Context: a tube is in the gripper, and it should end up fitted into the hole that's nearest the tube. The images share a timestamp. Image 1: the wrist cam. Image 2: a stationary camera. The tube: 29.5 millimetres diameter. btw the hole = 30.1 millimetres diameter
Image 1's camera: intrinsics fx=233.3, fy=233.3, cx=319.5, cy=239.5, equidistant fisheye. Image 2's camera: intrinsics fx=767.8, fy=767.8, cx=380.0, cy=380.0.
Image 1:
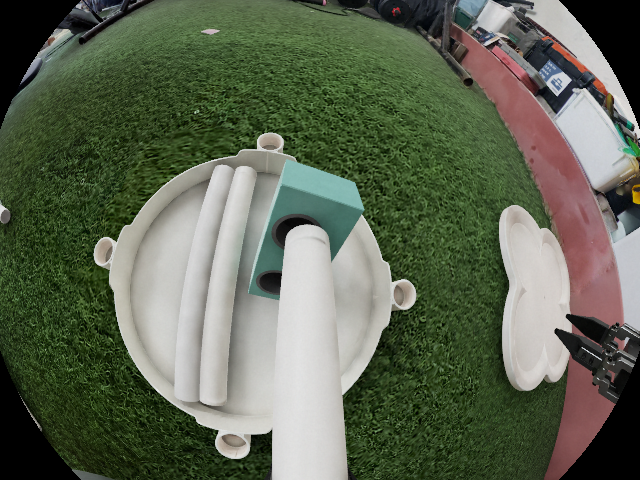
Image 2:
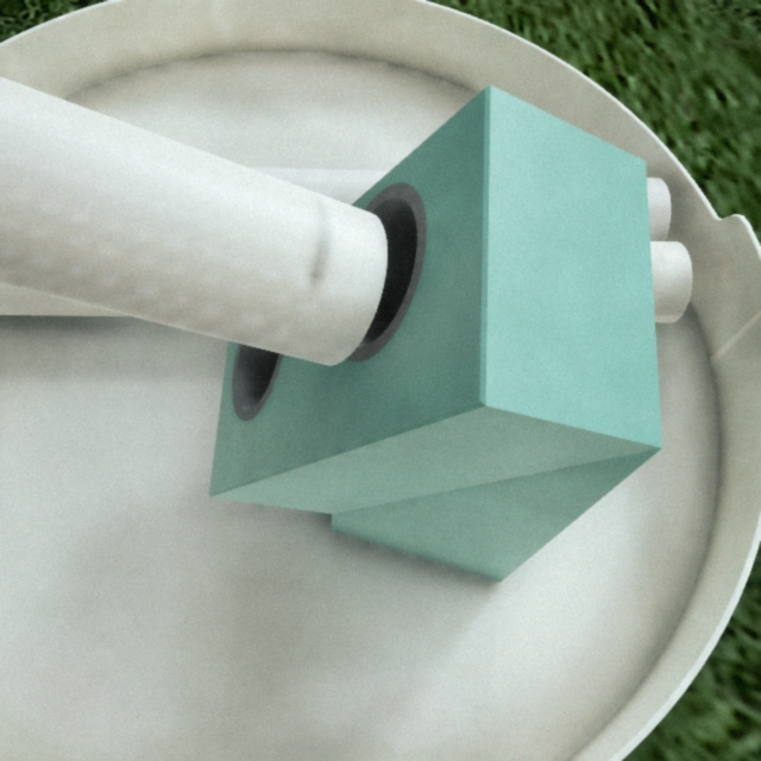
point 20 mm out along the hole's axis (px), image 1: (296, 255)
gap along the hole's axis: 7.0 mm
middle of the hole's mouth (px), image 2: (374, 272)
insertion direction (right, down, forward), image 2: [0.85, 0.21, 0.48]
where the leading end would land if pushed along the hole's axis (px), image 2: (379, 299)
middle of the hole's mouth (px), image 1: (297, 234)
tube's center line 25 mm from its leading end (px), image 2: (220, 250)
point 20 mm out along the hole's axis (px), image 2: (282, 242)
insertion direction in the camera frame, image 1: [-0.04, -0.67, 0.74]
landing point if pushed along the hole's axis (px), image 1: (307, 234)
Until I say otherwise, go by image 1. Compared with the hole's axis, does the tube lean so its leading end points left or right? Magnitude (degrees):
1° right
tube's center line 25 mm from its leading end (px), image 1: (307, 269)
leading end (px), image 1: (307, 241)
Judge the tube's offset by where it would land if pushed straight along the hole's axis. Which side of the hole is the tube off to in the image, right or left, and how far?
Right, 7.1 mm
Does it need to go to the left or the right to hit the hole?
left
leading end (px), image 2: (347, 289)
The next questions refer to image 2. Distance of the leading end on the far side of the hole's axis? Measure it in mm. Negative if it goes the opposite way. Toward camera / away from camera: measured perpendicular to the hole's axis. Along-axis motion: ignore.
-5.4
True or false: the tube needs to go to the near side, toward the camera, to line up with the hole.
False
